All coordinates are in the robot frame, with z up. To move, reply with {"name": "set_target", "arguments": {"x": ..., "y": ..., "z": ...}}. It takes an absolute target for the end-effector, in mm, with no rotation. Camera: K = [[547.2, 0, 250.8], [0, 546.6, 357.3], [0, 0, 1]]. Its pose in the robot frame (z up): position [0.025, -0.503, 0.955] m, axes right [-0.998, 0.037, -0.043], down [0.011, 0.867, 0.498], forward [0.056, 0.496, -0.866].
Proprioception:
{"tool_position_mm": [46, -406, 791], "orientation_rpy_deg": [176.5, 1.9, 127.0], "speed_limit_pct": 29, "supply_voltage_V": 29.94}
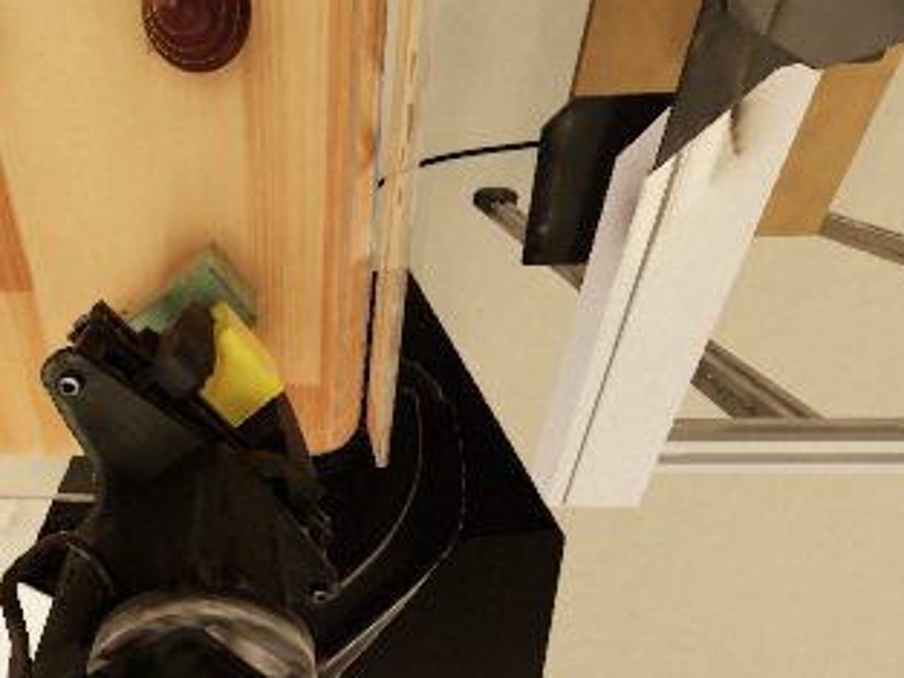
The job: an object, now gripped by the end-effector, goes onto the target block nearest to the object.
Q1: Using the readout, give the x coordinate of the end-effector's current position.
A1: 46
